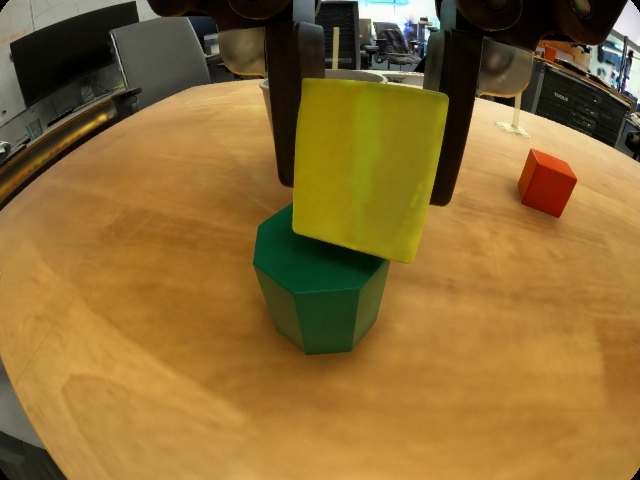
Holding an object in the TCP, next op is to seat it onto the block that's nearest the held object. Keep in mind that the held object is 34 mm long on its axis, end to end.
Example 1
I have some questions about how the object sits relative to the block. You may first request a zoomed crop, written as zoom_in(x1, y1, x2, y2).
zoom_in(80, 30, 460, 410)
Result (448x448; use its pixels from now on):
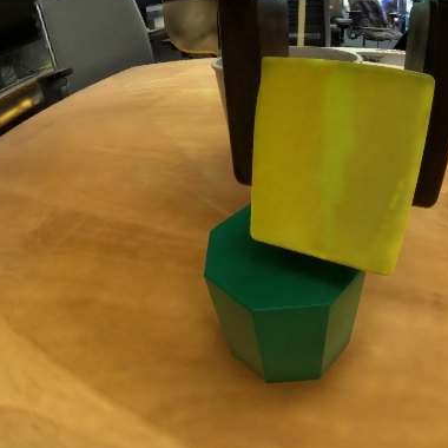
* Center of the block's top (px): (283, 244)
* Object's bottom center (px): (325, 226)
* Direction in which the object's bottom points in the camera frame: [-0.07, 0.86, 0.50]
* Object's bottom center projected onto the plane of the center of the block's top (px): (324, 247)
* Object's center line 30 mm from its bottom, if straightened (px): (331, 91)

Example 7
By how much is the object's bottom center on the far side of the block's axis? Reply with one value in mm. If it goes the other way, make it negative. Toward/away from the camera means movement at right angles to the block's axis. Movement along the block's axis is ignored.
-1.0

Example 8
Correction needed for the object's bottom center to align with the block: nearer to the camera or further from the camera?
Further

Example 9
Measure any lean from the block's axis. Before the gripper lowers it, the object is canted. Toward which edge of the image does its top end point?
Right

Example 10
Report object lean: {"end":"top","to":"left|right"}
{"end":"top","to":"right"}

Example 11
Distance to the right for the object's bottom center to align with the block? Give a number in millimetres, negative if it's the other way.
-9.5

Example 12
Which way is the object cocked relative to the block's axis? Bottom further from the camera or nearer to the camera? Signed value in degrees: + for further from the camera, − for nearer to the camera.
-14

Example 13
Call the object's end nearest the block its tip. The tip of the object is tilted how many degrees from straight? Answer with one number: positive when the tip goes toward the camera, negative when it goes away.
+14°
